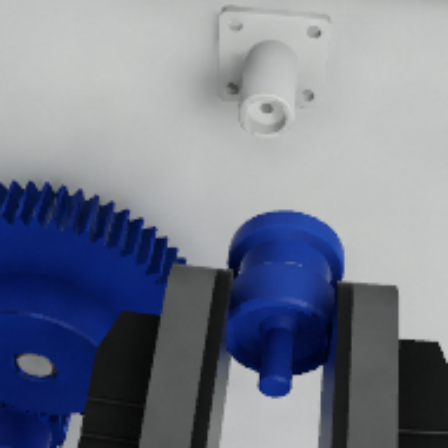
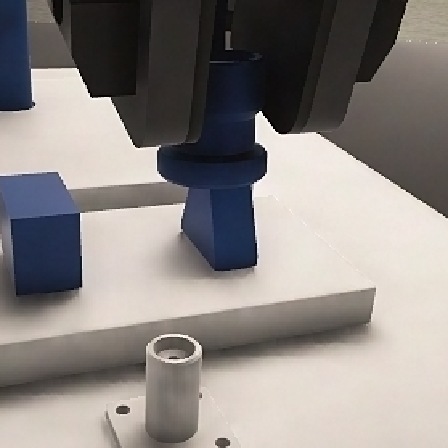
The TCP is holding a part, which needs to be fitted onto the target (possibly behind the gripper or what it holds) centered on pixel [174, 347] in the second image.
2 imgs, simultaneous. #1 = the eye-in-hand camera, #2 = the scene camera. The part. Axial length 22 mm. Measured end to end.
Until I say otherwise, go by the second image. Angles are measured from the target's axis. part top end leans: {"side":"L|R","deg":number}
{"side":"L","deg":3}
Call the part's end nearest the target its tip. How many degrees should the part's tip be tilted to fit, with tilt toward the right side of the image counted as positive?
-3°
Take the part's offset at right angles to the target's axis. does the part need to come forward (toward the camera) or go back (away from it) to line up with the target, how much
forward, 1.4 mm
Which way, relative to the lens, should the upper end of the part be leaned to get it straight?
Toward the lens
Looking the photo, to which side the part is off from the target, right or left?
Right
